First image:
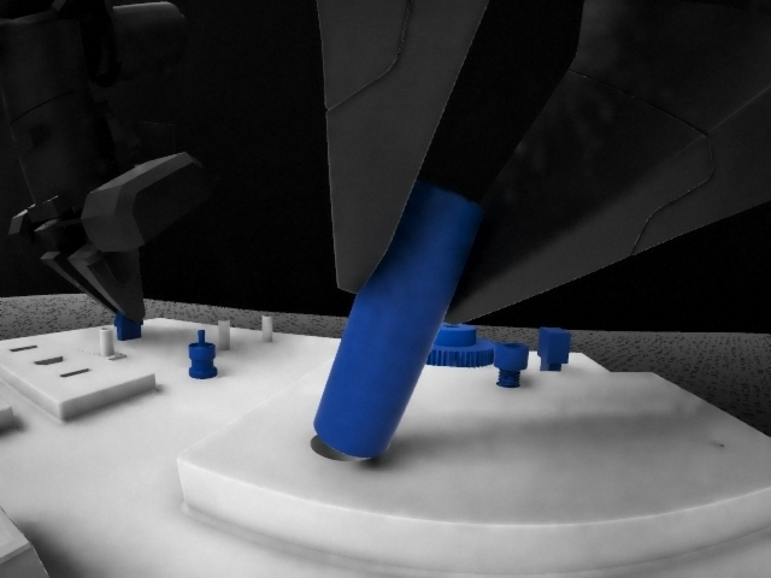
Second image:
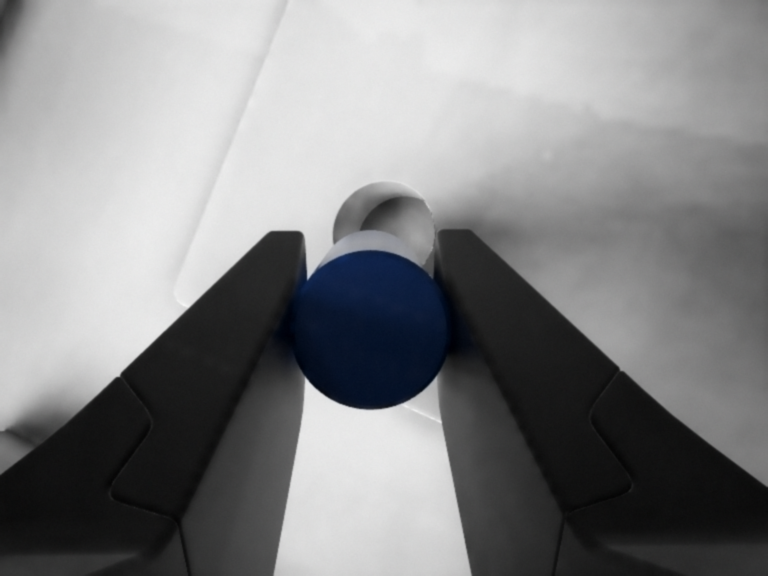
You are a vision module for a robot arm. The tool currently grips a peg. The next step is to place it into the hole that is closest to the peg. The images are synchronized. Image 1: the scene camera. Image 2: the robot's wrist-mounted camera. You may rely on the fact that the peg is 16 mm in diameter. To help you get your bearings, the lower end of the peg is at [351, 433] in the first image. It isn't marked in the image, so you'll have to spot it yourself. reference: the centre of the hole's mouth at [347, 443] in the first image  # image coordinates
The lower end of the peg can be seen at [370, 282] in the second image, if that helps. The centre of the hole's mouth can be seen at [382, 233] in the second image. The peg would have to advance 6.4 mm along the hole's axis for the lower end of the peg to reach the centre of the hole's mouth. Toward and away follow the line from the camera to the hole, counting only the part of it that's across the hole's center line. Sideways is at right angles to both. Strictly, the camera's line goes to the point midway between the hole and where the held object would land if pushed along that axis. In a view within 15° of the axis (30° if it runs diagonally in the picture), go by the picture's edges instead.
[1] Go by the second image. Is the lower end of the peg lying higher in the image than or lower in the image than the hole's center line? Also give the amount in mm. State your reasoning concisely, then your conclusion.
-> Leading end at [370, 282], hole at [382, 233]
Gap along the axis ≈ 6.4 mm
Pushed straight in, it lands at [381, 285]
Its miss has a component of 48.8 px toward the bottom of the picture
Scale that way ≈ 6.22 px/mm
Offset = 48.8 / 6.22 = 7.8 mm
Final answer: 7.8 mm lower
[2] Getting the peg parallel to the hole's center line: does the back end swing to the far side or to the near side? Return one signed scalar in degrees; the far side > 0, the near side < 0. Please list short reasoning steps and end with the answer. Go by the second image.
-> Leading end at [370, 282]
30 mm back along its center line: [370, 306]
If it were straight, that would be at [303, 262]
The difference has a component of 75.2 px to the near side
At about 7.89 px/mm, that's 75.2 / 7.89 = 9.5 mm
Its back end leans asin(9.5 / 30) = 18° that way, so its leading end points to the far side
Final answer: 18
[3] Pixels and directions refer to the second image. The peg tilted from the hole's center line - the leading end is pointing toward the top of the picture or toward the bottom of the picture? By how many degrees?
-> 4° up
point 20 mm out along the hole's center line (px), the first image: [349, 359]
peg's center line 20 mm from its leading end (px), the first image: [384, 347]
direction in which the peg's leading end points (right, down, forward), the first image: [-0.34, 0.93, 0.16]
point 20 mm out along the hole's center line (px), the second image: [345, 214]
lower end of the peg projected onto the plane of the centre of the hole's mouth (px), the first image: [350, 460]
